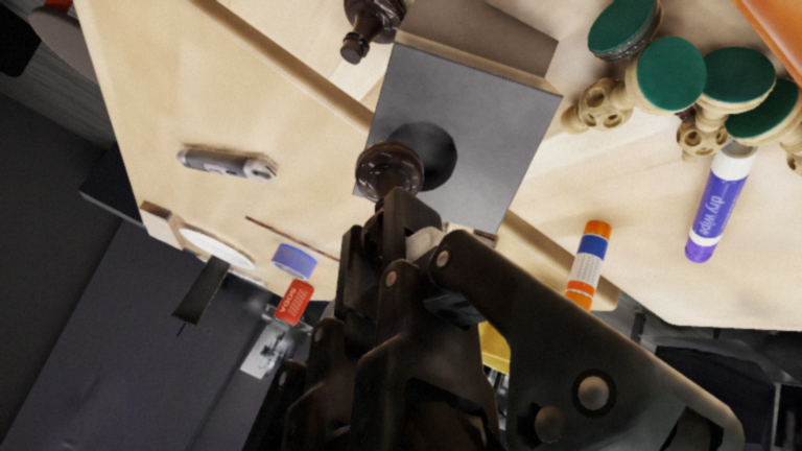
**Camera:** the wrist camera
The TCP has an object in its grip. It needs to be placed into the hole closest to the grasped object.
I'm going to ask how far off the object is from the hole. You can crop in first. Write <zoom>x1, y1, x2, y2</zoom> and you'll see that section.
<zoom>260, 40, 520, 300</zoom>
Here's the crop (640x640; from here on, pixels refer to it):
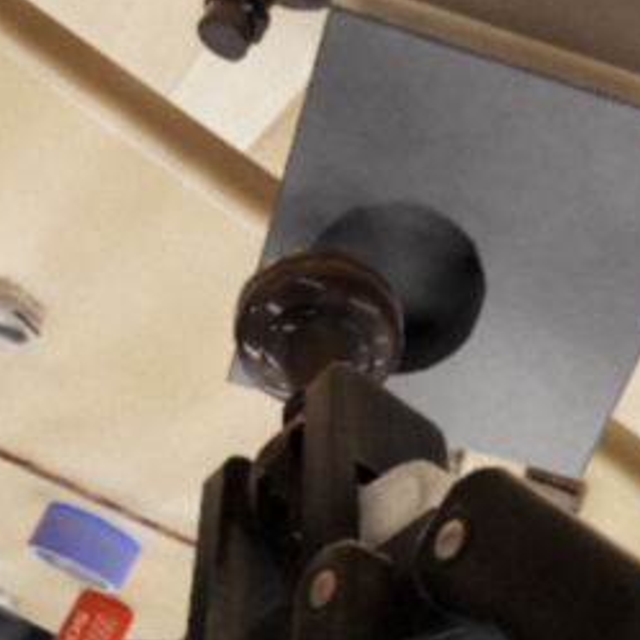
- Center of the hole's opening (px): (392, 291)
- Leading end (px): (317, 318)
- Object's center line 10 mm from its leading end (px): (318, 352)
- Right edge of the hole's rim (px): (486, 296)
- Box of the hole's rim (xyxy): [300, 200, 484, 374]
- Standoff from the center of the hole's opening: 12.8 mm
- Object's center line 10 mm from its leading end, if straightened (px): (314, 343)
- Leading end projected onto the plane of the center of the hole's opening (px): (321, 289)
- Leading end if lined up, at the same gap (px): (392, 320)

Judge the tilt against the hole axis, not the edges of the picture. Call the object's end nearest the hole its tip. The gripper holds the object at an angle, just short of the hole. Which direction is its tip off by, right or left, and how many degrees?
Left, 4 degrees

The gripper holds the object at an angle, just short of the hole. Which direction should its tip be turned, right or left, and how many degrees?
Right, 4 degrees

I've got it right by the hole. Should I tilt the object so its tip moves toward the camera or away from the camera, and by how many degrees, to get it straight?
Tip away from the camera, 10°

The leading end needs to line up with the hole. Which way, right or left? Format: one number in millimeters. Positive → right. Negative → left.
12.7

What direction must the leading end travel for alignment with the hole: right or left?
Right
